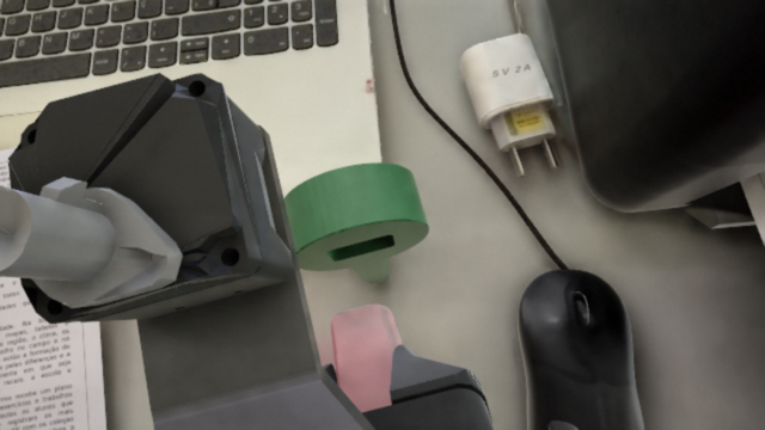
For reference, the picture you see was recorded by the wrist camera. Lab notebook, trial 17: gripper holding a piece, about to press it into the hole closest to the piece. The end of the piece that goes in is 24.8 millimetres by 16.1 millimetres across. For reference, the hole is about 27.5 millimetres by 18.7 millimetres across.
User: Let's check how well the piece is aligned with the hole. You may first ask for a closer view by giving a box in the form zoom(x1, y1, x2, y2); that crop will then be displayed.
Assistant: zoom(220, 190, 460, 430)
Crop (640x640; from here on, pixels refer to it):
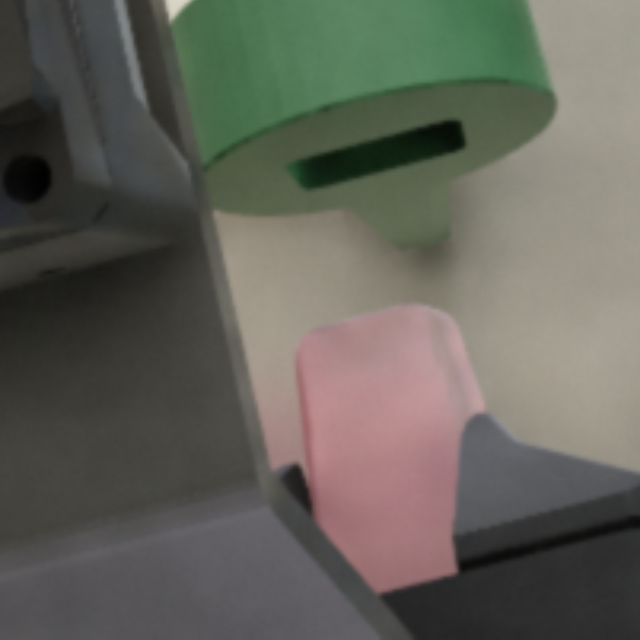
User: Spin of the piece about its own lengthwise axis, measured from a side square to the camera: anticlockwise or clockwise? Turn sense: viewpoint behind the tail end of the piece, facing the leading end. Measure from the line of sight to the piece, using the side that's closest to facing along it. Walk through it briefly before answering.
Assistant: Across its leading end, its midline runs from (309, 335) to (433, 299)
Square to the camera, that would run from (305, 334) to (435, 301)
So it's rolled about 15° anticlockwise
Answer: Anticlockwise
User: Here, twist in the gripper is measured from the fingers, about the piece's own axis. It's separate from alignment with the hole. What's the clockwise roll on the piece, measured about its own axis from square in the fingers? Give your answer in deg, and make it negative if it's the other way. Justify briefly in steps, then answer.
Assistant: Across its leading end, its midline runs from (309, 335) to (433, 299)
Square in the fingers, that would run from (307, 335) to (434, 300)
So it's rolled about 6° anticlockwise
Answer: -6
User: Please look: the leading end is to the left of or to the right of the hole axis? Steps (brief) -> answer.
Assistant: Leading end at (370, 317), hole at (379, 156)
Gap along the axis ≈ 24.2 mm
Pushed straight in, it lands at (335, 165)
Its miss has a component of 44.6 px to the left
Scale that way ≈ 6.43 px/mm
Offset = 44.6 / 6.43 = 6.9 mm
Answer: Left
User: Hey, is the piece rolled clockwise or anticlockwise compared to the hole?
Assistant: Anticlockwise
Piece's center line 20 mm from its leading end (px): (402, 453)
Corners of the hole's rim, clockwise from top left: (282, 164), (459, 116), (467, 148), (305, 192)
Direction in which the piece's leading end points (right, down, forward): [-0.24, -0.92, 0.31]
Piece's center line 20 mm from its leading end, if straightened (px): (402, 453)
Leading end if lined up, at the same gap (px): (416, 307)
